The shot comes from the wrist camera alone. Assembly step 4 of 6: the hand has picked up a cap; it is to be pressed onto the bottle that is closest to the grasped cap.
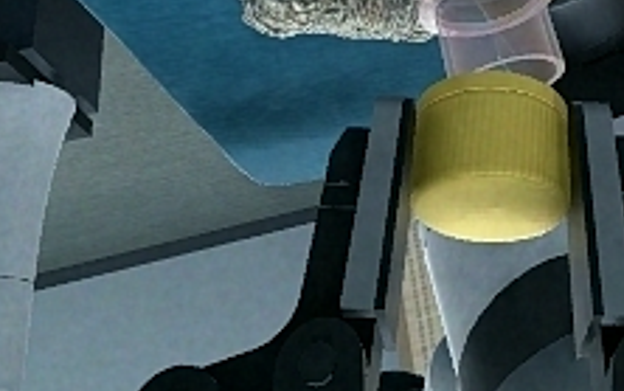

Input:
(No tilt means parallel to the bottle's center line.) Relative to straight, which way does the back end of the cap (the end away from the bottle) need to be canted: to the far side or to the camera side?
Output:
Far side

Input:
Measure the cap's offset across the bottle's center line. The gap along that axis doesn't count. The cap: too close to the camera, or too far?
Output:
Too close

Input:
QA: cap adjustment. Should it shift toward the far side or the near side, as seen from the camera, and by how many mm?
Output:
Far side, 3.3 mm

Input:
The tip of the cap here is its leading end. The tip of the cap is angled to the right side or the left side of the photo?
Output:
It is angled to the right side.

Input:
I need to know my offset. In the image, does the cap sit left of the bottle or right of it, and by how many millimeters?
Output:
Left of it, 5.1 mm

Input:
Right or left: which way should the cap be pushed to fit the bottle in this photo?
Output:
It should be pushed to the right.

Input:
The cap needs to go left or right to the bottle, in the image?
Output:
Right
